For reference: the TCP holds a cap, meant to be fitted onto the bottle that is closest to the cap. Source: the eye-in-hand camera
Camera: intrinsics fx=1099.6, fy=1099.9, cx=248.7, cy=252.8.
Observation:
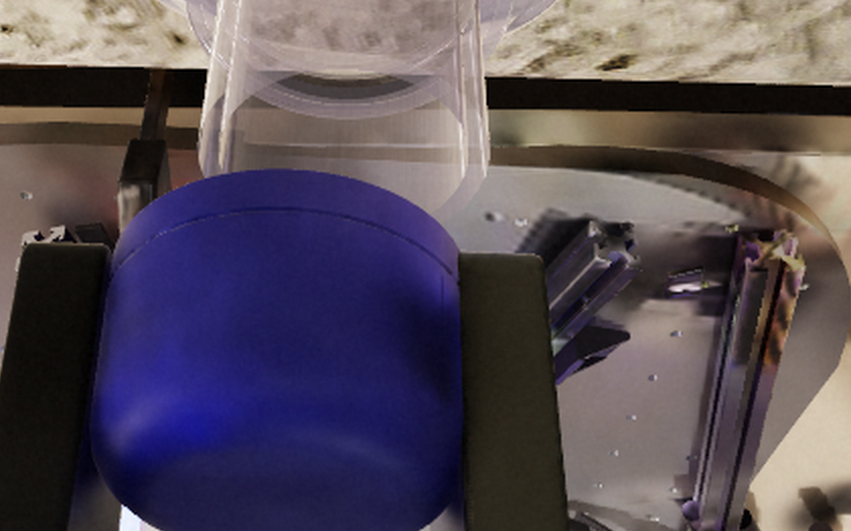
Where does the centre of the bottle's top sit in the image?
(341,160)

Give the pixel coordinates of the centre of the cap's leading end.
(287,283)

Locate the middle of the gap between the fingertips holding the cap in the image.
(287,303)

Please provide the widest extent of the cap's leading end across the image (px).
354 px

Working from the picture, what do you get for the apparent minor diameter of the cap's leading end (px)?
207 px

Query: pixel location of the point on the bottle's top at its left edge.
(196,154)

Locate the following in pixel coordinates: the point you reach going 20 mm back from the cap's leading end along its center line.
(275,497)

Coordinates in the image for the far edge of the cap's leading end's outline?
(286,373)

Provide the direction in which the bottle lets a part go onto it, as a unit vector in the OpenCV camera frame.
[0.07, -0.80, 0.60]

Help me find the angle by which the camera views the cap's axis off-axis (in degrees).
55°

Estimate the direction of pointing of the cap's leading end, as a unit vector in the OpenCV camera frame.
[0.07, -0.80, 0.60]

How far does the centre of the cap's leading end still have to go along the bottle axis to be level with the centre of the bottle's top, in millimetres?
9.0 mm

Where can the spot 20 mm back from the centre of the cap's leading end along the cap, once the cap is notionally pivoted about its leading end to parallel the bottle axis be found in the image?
(273,497)

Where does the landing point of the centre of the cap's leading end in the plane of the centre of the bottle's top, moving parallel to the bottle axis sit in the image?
(293,203)

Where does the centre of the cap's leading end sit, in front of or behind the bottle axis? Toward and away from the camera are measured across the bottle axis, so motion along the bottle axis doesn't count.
Behind

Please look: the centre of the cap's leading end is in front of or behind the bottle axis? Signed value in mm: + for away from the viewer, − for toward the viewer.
+6.1
